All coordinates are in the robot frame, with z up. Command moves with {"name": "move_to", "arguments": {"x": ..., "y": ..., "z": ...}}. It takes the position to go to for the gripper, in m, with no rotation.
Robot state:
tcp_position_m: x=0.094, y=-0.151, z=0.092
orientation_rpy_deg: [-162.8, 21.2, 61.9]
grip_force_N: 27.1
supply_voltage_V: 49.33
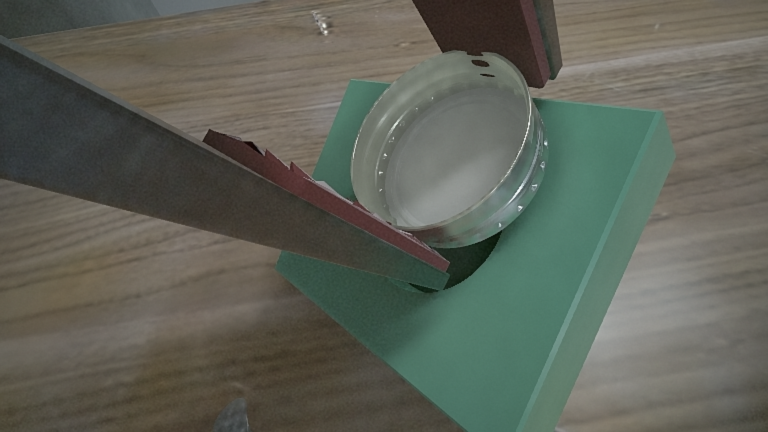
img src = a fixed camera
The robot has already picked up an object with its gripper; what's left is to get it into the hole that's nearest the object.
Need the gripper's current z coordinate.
0.092 m
